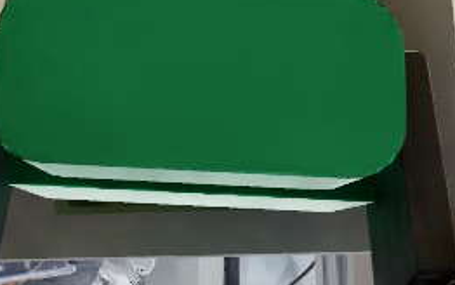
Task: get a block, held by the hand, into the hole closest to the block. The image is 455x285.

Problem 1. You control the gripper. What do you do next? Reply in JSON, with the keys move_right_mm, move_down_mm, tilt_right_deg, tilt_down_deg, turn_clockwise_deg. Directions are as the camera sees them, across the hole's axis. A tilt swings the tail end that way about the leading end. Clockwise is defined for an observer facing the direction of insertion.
{"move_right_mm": -0.6, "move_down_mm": -0.1, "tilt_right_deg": -8, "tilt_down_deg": 5, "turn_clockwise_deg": -4}
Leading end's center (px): (192, 133)
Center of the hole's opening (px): (197, 136)
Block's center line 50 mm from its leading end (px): (199, 84)
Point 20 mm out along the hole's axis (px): (186, 131)
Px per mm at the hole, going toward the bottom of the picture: 4.1
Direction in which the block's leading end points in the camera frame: [-0.04, 0.29, 0.96]
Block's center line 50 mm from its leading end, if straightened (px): (155, 113)
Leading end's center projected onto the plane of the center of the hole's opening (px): (199, 136)
